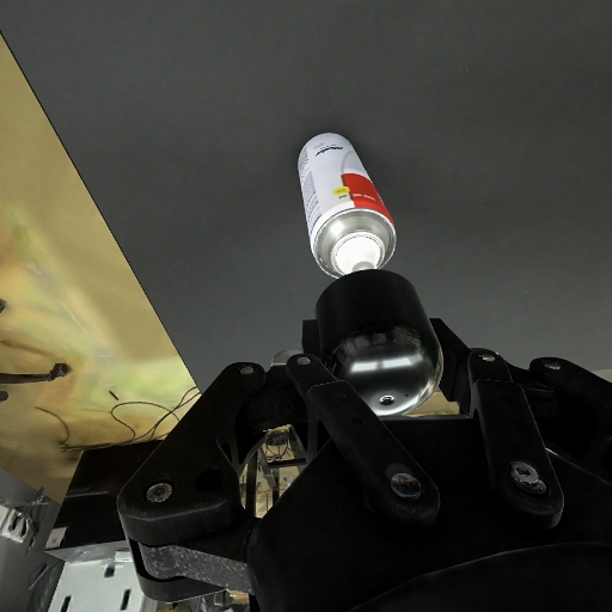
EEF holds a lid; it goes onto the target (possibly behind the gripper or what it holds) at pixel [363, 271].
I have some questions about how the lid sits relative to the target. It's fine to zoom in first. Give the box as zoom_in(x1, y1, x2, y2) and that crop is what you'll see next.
zoom_in(290, 200, 490, 400)
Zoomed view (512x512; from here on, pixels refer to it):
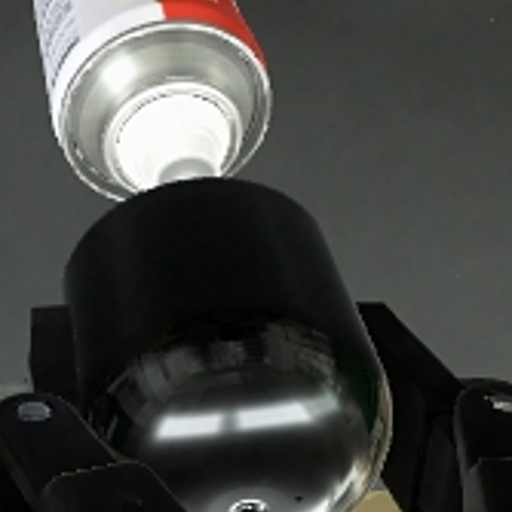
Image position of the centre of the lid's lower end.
[195, 289]
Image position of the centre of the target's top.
[186, 182]
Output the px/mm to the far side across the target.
3.6
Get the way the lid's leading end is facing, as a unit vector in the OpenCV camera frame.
[-0.01, -0.63, 0.78]
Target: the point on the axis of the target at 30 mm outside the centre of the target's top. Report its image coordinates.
[217, 274]
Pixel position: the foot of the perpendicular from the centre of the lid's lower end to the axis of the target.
[215, 269]
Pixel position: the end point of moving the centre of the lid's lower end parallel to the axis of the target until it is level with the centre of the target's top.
[168, 201]
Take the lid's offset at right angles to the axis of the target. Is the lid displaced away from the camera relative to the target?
Yes
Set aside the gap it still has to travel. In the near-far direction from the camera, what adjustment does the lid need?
Move it nearer the camera.
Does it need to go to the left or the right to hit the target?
right
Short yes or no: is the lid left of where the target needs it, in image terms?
Yes
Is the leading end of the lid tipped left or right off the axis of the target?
Right
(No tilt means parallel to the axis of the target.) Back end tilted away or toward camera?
toward
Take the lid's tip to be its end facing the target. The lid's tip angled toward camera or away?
away
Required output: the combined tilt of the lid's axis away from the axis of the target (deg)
5 deg
